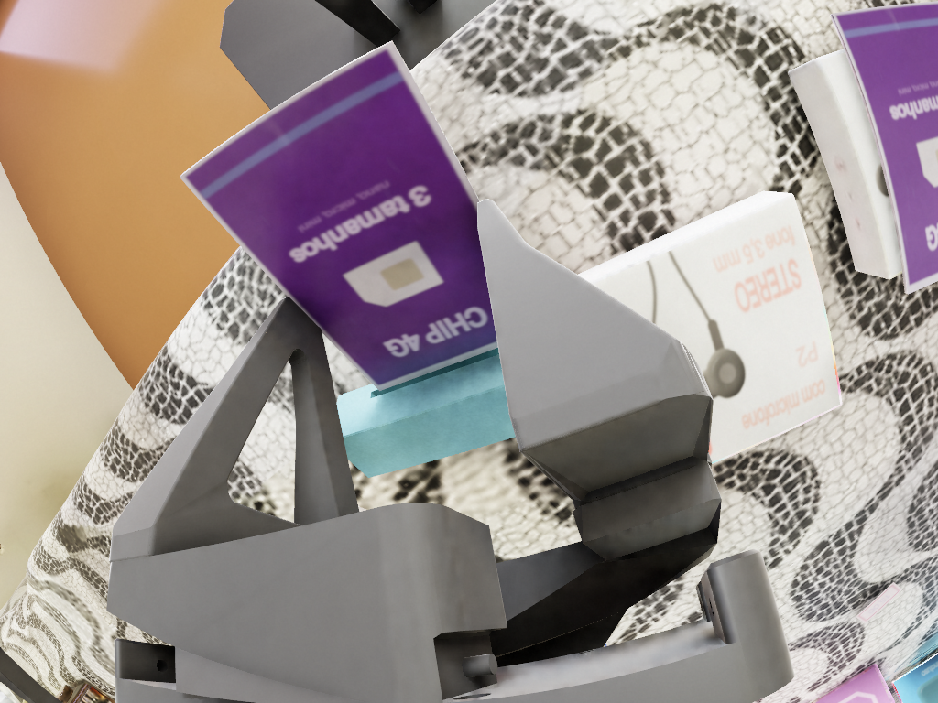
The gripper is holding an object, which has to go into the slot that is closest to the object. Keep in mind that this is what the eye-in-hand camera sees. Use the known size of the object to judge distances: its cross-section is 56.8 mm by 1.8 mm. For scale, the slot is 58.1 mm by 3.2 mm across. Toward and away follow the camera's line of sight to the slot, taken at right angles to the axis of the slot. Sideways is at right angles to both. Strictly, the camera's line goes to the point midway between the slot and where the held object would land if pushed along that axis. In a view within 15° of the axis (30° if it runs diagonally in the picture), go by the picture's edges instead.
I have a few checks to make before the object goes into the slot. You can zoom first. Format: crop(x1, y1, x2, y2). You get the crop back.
crop(110, 10, 640, 540)
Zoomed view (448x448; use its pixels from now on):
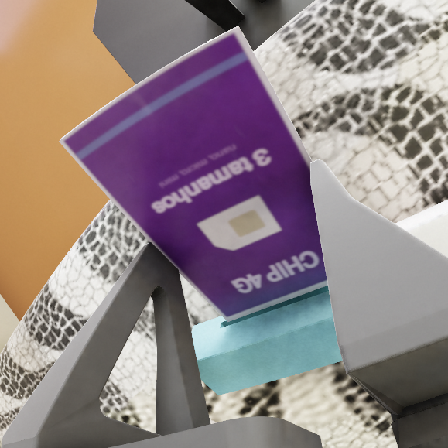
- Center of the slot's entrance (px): (285, 303)
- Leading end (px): (293, 295)
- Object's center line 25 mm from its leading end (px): (261, 252)
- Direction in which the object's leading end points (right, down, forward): [0.41, 0.58, 0.71]
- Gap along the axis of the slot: 3 mm
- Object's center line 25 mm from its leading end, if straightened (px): (261, 247)
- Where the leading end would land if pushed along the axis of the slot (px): (296, 300)
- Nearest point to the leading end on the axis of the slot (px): (282, 298)
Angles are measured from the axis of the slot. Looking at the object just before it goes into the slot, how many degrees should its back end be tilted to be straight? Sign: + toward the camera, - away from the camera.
-6°
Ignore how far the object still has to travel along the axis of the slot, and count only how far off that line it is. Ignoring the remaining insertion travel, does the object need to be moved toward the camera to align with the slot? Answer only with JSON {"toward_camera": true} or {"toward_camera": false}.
{"toward_camera": false}
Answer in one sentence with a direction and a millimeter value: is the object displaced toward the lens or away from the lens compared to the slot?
It is displaced 3 mm toward the lens.
